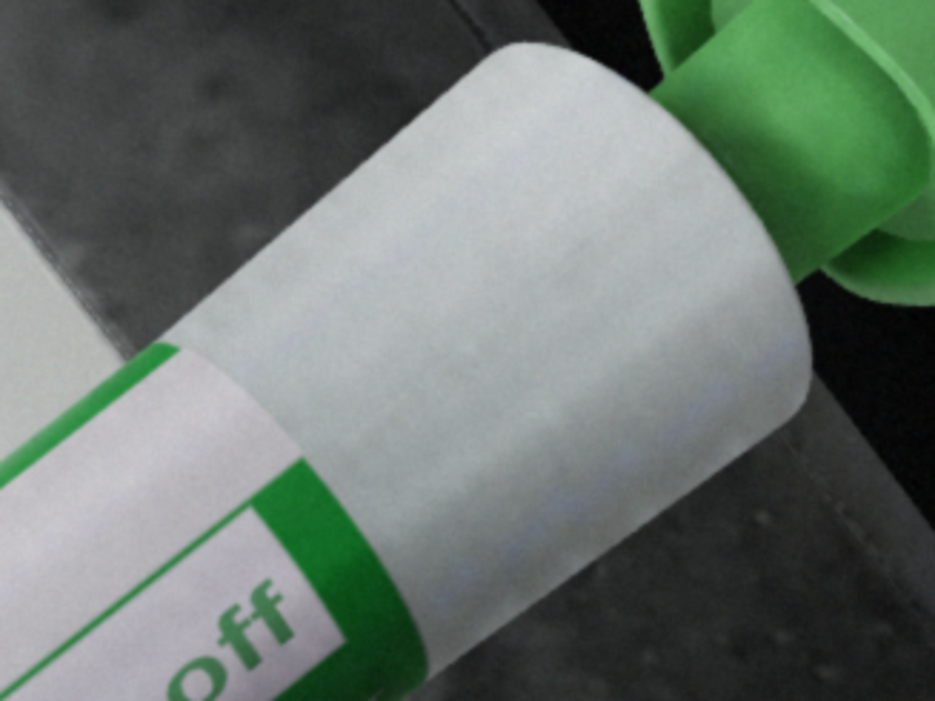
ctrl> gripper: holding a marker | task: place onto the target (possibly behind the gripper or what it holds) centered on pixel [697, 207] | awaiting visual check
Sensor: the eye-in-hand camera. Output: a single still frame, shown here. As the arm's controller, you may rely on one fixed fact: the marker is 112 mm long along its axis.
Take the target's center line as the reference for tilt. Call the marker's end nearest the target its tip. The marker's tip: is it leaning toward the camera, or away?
away

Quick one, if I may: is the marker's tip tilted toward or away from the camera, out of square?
Away

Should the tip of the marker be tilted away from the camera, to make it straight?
No
